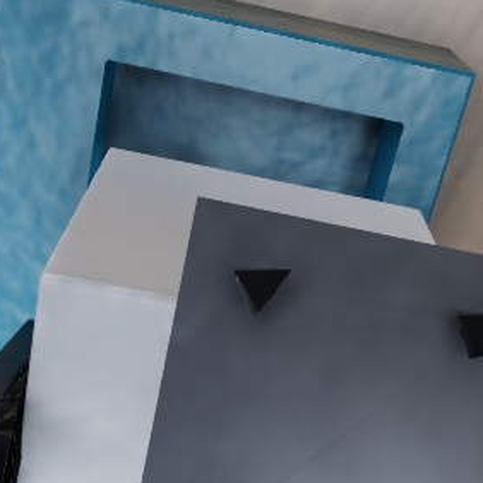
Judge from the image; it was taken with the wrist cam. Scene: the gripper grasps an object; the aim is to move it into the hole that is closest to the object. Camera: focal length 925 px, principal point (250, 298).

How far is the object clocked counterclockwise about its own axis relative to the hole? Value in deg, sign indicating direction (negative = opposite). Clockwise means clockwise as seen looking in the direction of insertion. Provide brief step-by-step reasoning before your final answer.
Across its leading end, its midline runs from (88, 289) to (380, 345)
Matched to the hole, that would run from (88, 288) to (379, 346)
So it's rolled about 0°
Answer: 0
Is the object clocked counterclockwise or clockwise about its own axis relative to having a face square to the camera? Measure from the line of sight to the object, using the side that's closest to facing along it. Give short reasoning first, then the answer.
Across its leading end, its midline runs from (88, 289) to (380, 345)
Square to the camera, that would run from (87, 309) to (384, 325)
So it's rolled about 9° clockwise
Answer: Clockwise
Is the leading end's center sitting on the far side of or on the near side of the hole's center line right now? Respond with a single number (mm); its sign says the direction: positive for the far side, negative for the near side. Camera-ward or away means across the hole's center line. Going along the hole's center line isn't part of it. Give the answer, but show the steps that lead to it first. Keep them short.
Leading end at (236, 317), hole at (227, 231)
Gap along the axis ≈ 30.6 mm
Pushed straight in, it lands at (237, 263)
Its miss has a component of 30.8 px to the far side
Scale that way ≈ 3.76 px/mm
Offset = 30.8 / 3.76 = 8.2 mm
Answer: 8.2
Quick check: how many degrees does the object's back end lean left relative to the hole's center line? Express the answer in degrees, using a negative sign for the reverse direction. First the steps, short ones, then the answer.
Leading end at (236, 317)
10 mm back along its center line: (234, 338)
If it were straight, that would be at (235, 339)
The difference has a component of 0.4 px left
At about 4.78 px/mm, that's 0.4 / 4.78 = 0.1 mm
Its back end leans asin(0.1 / 10) = 1° that way, so its leading end points right
Answer: 1
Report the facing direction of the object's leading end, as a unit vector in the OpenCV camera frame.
[0.01, -0.42, 0.91]
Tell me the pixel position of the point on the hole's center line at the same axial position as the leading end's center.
(223, 282)
